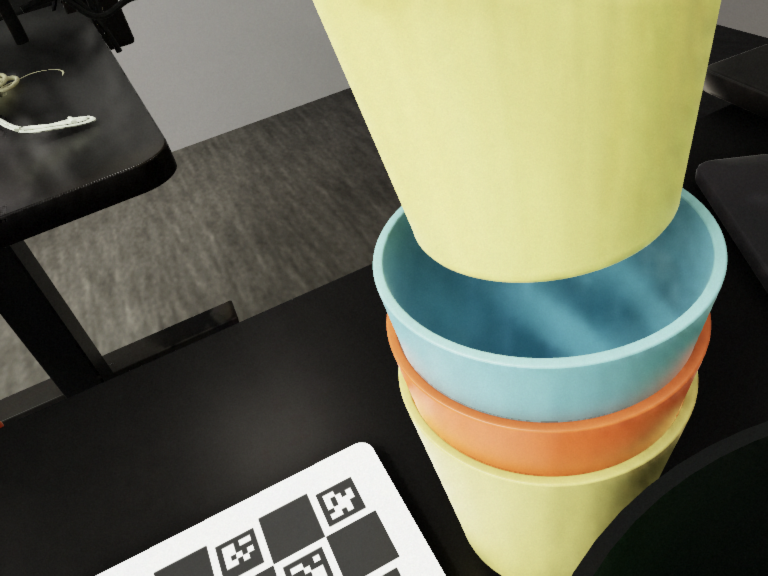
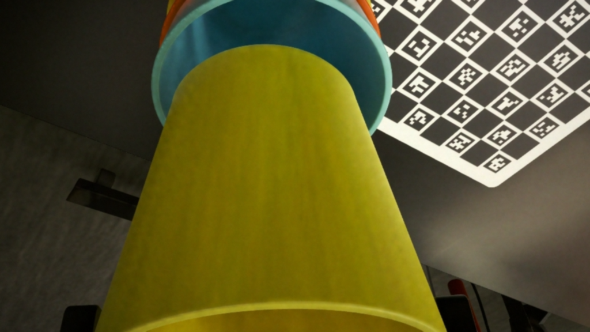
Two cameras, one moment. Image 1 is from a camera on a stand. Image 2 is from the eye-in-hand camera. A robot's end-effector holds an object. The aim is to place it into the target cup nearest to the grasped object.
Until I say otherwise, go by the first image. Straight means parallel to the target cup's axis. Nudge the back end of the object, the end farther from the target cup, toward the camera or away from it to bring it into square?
Toward the camera
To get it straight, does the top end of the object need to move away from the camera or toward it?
Toward
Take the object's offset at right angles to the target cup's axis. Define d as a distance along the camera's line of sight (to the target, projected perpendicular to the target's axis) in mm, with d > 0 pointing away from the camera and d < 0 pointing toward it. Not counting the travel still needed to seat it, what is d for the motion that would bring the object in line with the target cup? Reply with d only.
-3
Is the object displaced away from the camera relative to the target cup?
Yes
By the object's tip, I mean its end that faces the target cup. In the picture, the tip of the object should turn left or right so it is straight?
left
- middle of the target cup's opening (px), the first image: [537, 239]
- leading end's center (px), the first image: [538, 207]
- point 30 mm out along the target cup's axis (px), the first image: [536, 120]
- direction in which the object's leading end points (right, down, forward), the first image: [0.25, 0.77, 0.59]
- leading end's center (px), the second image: [265, 114]
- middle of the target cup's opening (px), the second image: [273, 99]
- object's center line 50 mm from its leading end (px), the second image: [269, 254]
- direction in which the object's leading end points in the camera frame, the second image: [-0.06, -0.78, 0.62]
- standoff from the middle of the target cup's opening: 7 mm
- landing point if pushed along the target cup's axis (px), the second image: [264, 101]
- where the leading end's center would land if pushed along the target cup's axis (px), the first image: [539, 231]
